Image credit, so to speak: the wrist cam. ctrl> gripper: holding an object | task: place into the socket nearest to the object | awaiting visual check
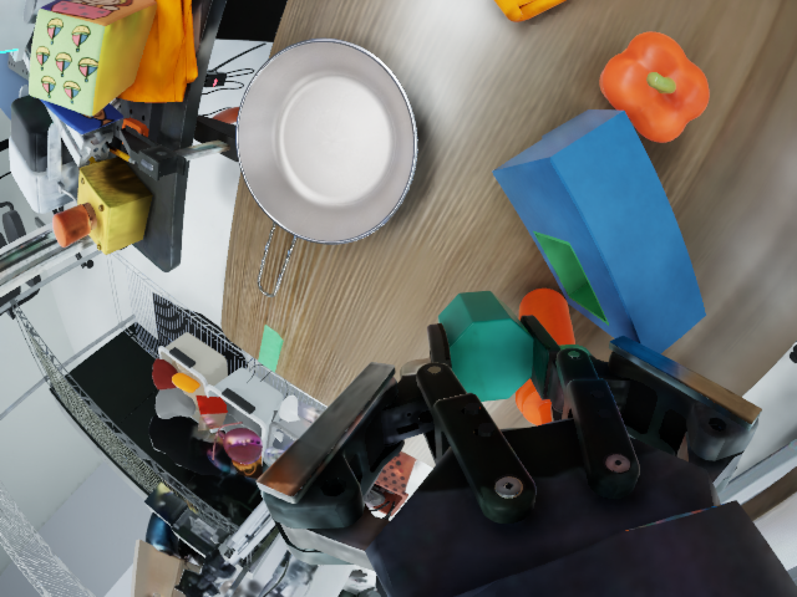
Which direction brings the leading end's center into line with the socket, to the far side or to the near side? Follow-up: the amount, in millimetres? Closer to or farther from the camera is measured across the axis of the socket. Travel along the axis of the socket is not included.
Hard to tell from this view: probably between 1.0 mm to the far side and 12.0 mm to the far side. I'd look again from closer, or from another side.
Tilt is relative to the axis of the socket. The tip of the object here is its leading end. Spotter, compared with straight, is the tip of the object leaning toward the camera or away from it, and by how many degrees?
Toward the camera, 7°
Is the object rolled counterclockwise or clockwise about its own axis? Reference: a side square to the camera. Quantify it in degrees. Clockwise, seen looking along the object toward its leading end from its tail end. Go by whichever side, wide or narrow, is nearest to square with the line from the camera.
clockwise, 25 degrees
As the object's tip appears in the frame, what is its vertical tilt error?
Tip tilted up
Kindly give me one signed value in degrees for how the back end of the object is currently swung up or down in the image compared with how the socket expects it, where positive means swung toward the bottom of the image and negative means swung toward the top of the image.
+13°
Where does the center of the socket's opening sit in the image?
(569, 274)
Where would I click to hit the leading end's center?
(511, 313)
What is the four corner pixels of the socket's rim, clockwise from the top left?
(535, 233), (569, 245), (606, 321), (569, 296)
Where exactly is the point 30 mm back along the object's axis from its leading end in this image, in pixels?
(465, 360)
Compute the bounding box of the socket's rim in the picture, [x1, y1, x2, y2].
[535, 233, 606, 321]
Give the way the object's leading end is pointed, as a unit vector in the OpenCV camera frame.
[0.64, -0.73, -0.24]
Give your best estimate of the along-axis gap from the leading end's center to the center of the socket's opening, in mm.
32.8 mm
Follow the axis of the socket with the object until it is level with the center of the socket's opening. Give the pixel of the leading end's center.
(570, 273)
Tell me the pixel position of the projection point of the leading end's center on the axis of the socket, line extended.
(511, 314)
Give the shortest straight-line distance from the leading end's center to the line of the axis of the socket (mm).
2.8 mm
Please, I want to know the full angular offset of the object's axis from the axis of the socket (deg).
15 degrees
